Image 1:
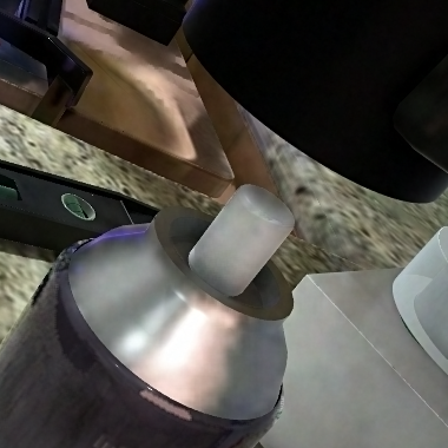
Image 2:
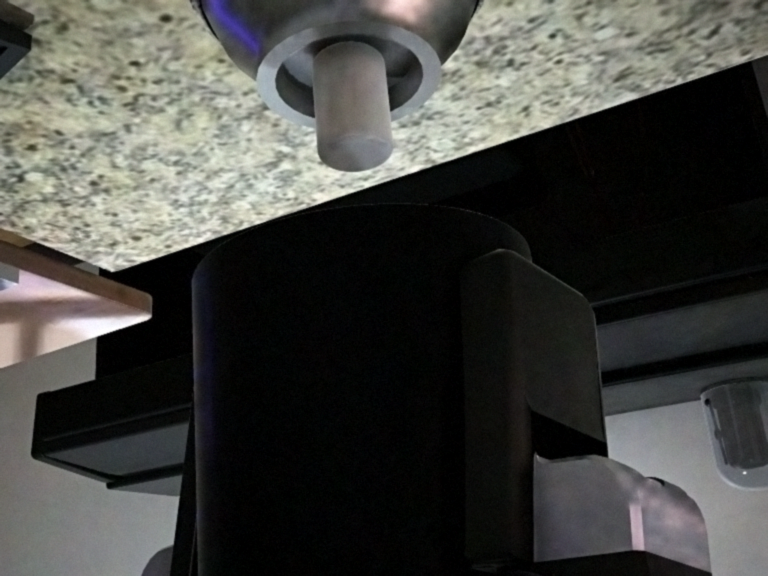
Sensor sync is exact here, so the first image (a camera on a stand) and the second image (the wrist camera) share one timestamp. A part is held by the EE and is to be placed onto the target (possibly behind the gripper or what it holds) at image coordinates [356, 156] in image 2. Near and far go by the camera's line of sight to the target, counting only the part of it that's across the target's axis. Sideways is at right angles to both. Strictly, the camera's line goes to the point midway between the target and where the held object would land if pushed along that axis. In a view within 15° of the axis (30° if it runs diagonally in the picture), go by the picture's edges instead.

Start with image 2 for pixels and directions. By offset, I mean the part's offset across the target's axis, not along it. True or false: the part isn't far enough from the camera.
False
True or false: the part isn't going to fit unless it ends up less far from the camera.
True
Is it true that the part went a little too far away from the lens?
Yes
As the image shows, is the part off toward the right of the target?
No
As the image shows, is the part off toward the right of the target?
No
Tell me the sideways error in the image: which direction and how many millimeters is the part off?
Left, 0.6 mm
